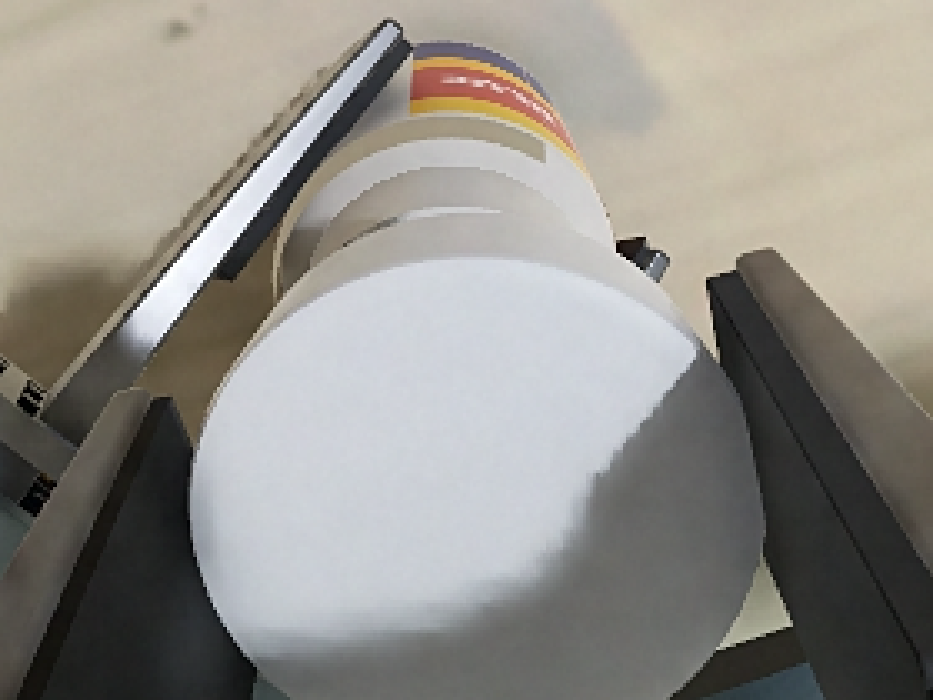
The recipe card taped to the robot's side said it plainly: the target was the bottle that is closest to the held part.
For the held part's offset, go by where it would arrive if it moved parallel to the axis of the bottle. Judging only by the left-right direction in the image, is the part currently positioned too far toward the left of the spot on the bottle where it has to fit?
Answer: No

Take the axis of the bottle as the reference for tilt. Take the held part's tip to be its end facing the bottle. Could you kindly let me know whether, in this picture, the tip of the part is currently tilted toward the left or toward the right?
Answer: The tip is tilted toward the right.

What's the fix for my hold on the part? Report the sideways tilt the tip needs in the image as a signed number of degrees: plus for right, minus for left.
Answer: -2°

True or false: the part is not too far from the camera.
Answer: True

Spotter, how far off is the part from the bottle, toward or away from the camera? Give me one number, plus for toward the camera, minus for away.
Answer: +8.7 mm

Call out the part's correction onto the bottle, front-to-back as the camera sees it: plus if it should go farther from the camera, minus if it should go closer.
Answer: +8.7 mm

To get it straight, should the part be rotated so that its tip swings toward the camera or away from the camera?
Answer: Toward the camera

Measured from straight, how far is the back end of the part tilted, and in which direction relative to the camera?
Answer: 10°, toward the camera

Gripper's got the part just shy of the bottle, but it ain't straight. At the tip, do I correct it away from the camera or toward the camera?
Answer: Toward
